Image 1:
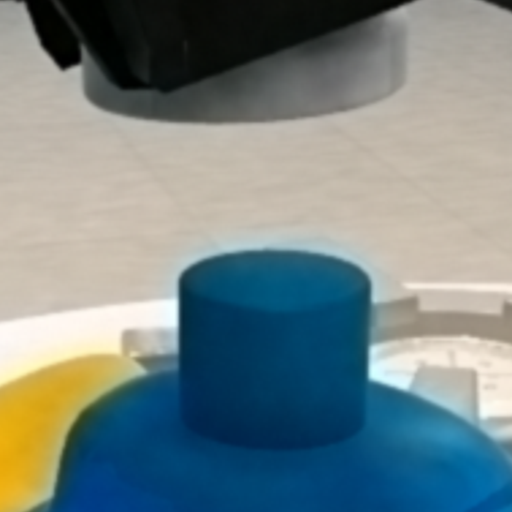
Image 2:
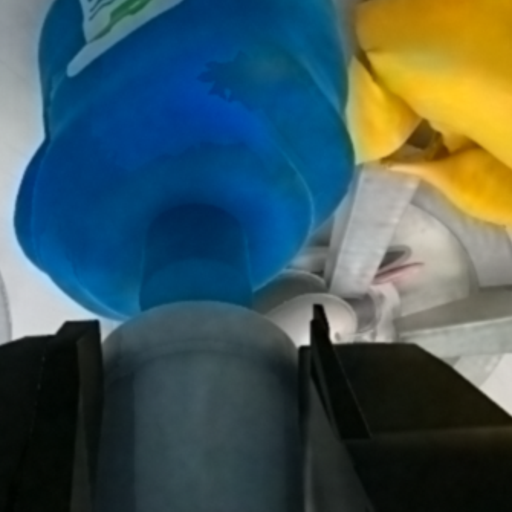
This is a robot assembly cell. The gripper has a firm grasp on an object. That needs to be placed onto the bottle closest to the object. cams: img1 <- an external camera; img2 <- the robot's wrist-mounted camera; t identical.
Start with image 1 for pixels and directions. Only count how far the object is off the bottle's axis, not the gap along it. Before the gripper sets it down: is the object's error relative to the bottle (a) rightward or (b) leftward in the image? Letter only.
b

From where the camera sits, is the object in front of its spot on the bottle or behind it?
in front

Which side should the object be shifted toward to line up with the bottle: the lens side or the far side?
the far side
